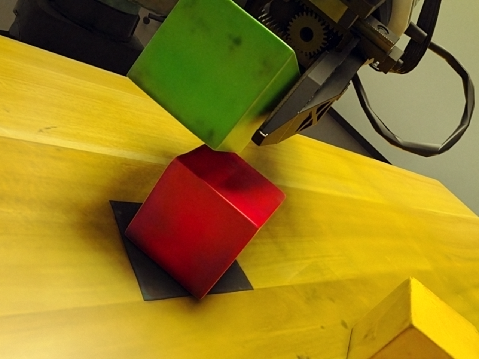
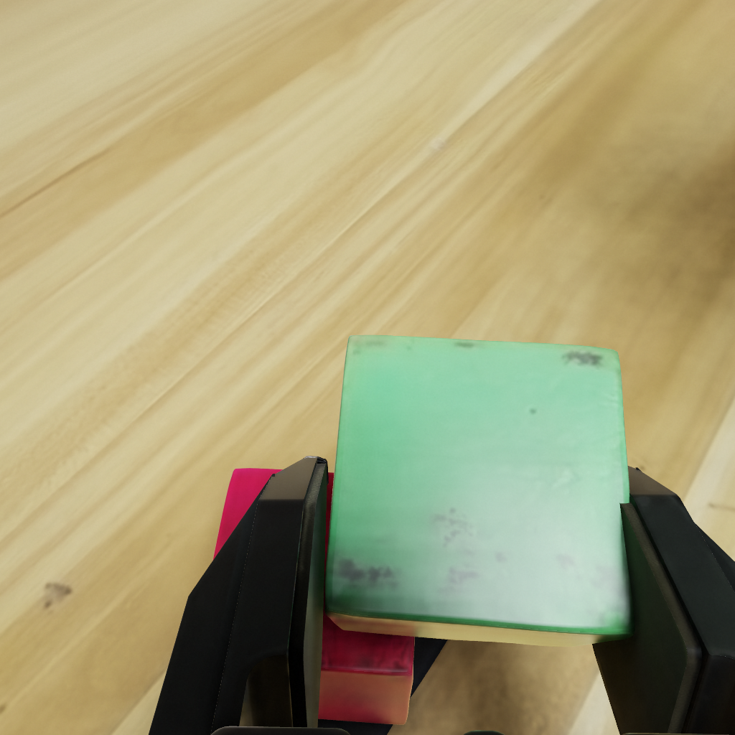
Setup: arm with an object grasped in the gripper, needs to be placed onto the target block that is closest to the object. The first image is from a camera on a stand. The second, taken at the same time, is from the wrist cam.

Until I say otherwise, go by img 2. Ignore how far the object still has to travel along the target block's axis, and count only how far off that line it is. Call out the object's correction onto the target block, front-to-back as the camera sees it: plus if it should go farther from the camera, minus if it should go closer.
-5 mm
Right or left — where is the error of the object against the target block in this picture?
Right
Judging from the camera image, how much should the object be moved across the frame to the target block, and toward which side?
26 mm toward the left
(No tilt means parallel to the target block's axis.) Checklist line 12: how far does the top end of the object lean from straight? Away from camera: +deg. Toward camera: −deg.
-15°
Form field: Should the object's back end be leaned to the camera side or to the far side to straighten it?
The back end should be leaned 15° to the far side.
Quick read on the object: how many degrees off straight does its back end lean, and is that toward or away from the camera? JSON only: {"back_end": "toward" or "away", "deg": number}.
{"back_end": "toward", "deg": 15}
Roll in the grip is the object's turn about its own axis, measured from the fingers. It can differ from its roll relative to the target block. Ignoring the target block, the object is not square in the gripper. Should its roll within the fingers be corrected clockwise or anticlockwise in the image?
Anticlockwise
